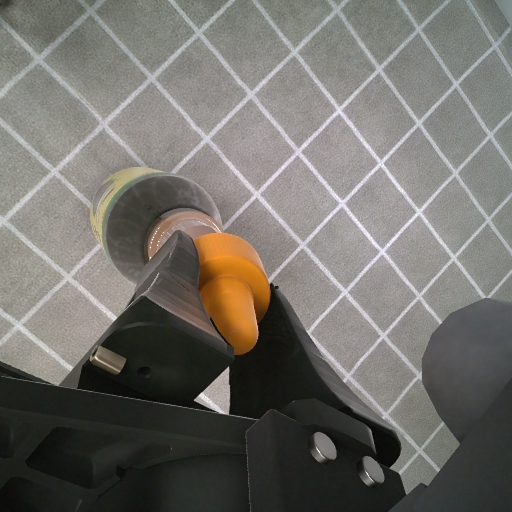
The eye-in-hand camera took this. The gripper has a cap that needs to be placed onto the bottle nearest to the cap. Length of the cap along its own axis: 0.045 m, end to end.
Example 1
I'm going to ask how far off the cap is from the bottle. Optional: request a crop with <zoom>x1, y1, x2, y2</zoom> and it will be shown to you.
<zoom>100, 180, 310, 390</zoom>
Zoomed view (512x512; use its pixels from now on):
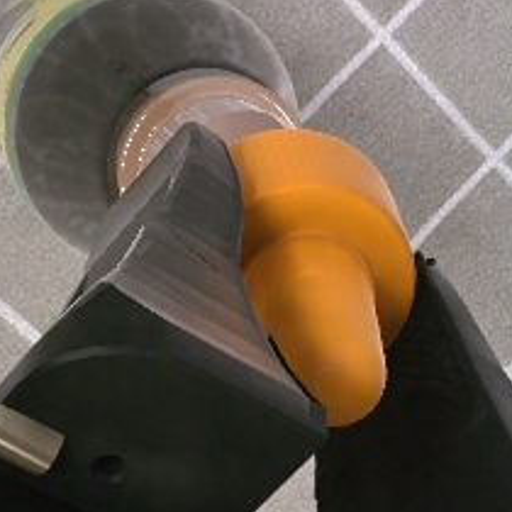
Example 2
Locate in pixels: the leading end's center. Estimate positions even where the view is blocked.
(283, 233)
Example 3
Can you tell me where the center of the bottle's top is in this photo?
(222, 178)
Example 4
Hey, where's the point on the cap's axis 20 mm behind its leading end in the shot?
(307, 298)
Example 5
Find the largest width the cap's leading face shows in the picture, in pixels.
228
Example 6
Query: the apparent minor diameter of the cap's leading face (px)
204
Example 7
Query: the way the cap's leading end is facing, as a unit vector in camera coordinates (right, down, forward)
[-0.21, -0.38, 0.90]
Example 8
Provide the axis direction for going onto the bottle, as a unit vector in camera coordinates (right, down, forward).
[-0.33, -0.18, 0.93]
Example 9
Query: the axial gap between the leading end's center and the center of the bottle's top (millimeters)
31.4
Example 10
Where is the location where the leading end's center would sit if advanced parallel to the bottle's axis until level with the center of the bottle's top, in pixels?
(229, 192)
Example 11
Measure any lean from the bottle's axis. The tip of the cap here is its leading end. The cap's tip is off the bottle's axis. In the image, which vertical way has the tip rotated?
Up
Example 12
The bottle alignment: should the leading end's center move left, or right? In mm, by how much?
1.1 mm left
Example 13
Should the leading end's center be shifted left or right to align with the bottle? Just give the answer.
Left
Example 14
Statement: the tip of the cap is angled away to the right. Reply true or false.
true
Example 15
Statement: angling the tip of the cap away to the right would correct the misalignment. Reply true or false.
false
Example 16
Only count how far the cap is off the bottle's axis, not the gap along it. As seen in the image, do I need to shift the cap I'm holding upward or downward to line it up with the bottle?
upward
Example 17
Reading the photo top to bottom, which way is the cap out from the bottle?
Toward the bottom
